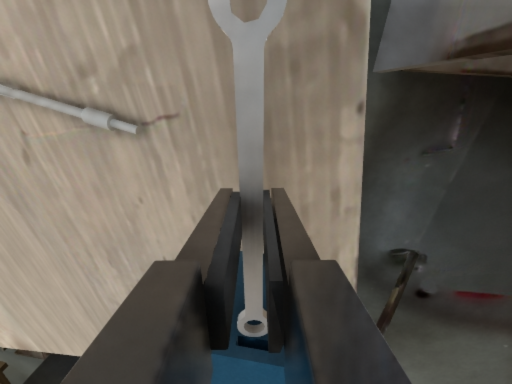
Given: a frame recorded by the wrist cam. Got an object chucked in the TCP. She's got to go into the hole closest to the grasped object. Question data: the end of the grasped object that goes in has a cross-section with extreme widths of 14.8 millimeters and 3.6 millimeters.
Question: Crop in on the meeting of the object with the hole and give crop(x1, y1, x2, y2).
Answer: crop(190, 220, 350, 380)
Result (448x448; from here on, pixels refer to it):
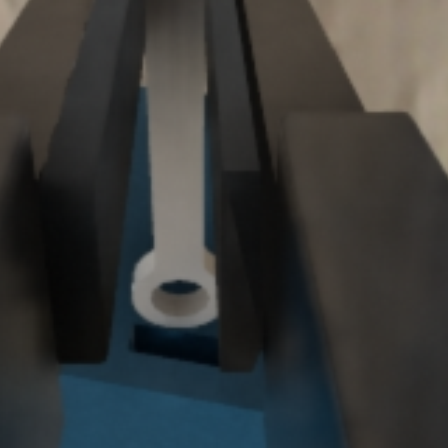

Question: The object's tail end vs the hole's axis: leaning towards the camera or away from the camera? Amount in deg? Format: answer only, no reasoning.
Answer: 1° towards

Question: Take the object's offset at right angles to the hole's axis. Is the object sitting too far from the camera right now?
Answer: Yes

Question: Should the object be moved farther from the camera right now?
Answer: No

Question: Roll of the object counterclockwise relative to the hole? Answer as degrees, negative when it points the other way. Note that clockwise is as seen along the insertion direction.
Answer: 9

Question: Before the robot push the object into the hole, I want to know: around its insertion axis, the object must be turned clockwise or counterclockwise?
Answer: Clockwise
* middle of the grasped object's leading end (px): [180, 316]
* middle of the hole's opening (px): [177, 345]
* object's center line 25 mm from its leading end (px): [177, 209]
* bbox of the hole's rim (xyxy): [127, 323, 227, 368]
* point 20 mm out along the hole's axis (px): [177, 262]
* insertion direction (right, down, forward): [0.00, 0.90, 0.43]
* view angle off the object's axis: 32°
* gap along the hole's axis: 2.8 mm
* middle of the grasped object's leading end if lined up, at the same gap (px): [177, 334]
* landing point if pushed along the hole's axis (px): [180, 327]
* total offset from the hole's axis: 2.8 mm
